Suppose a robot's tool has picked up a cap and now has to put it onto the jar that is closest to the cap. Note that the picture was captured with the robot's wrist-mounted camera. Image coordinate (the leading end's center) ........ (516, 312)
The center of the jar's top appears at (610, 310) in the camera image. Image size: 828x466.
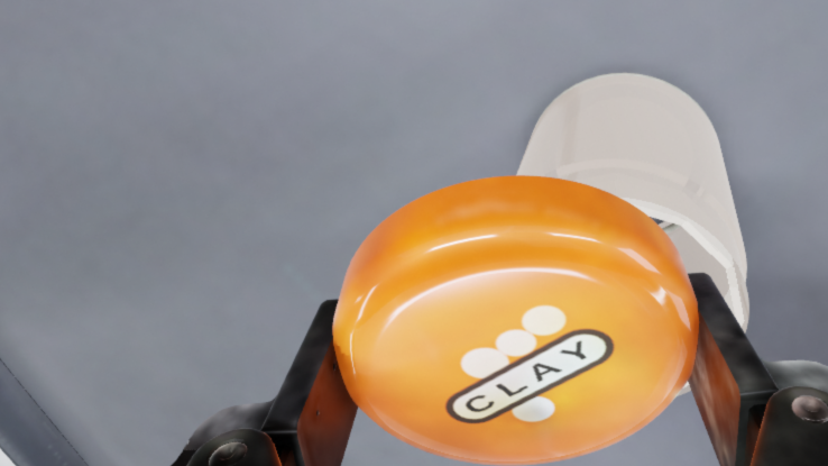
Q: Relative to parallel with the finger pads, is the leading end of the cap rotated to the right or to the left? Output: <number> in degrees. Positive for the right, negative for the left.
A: 0

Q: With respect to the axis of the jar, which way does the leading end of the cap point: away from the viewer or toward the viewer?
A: Toward

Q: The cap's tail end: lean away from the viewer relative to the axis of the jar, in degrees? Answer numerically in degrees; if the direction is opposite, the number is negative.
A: 6

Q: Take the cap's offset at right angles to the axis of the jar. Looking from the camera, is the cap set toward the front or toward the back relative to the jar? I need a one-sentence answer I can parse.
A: It is set toward the front.

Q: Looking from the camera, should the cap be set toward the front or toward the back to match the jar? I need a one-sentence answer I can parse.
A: It should be set toward the back.
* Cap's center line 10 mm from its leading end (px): (518, 350)
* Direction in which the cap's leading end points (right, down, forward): [-0.04, -0.57, 0.82]
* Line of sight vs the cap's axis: 48 degrees
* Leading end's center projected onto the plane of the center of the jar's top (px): (535, 245)
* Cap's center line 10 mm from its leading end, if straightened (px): (507, 345)
